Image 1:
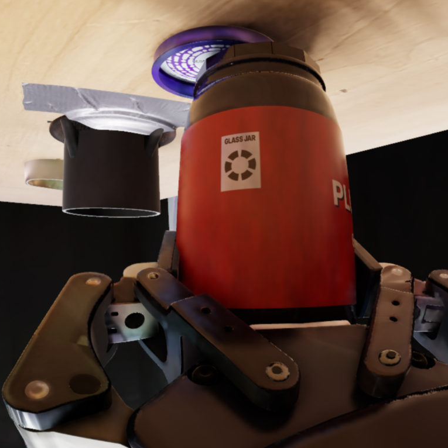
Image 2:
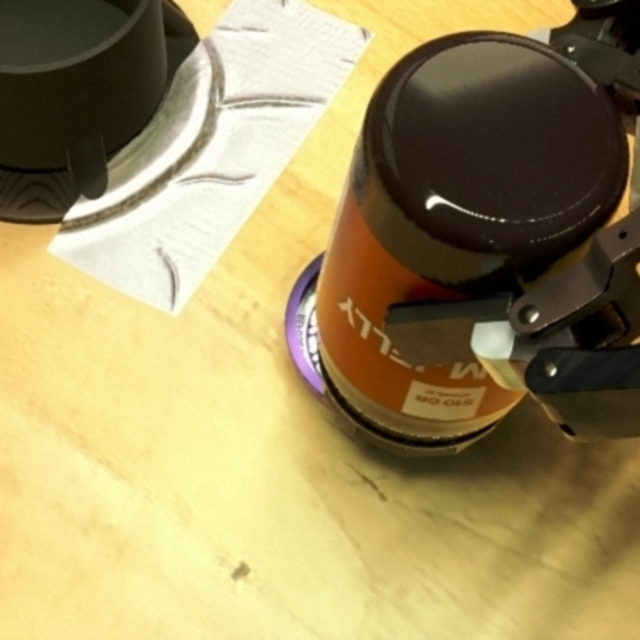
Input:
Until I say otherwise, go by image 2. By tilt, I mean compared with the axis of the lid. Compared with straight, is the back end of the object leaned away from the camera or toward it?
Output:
Away from the camera
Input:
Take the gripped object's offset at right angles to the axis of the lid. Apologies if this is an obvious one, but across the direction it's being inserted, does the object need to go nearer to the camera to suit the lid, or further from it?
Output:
further
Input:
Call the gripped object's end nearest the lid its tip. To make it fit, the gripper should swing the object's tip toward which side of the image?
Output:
Right
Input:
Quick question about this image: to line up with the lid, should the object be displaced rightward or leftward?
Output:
It should be displaced leftward.
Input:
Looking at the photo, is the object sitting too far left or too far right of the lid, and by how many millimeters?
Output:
Too far right, 7.6 mm
